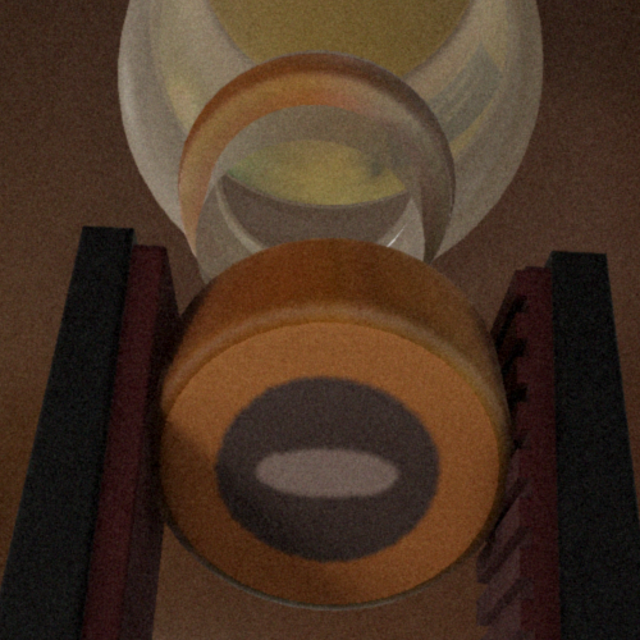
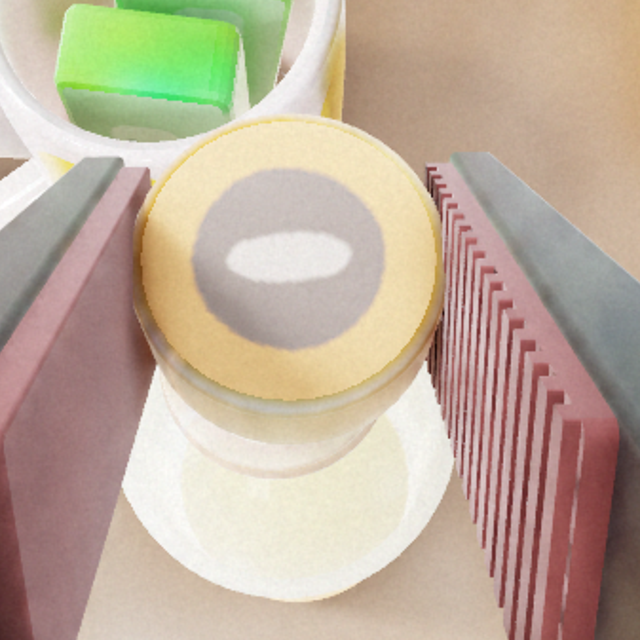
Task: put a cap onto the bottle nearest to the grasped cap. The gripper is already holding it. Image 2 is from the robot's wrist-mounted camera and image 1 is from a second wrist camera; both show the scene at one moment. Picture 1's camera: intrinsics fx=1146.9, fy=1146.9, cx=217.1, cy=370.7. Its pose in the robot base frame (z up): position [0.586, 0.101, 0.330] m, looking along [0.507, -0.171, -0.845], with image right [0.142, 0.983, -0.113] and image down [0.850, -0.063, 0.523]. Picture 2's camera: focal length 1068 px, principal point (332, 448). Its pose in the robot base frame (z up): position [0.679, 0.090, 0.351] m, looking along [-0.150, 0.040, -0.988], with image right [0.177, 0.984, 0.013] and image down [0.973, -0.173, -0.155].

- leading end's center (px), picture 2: (290, 302)
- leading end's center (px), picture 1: (328, 393)
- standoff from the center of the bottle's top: 37 mm

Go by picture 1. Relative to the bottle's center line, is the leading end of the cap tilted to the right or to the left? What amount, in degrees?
left, 1 degree
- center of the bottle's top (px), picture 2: (274, 355)
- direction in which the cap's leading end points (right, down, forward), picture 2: [-0.03, 0.20, 0.98]
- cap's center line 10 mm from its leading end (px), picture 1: (327, 450)
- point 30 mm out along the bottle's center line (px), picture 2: (263, 294)
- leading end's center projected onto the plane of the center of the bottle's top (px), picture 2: (297, 375)
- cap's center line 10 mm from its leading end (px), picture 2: (289, 270)
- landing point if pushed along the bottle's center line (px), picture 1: (338, 233)

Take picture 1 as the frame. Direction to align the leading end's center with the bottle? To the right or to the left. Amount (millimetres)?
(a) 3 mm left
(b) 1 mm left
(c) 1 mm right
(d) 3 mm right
a

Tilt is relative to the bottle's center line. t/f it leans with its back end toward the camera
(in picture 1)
true

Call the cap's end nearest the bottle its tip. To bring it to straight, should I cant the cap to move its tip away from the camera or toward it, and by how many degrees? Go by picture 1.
Tip toward the camera, 2°

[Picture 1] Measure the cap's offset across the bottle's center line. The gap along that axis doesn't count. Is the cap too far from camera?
Yes

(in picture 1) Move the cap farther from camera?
No
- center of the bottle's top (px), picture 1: (312, 208)
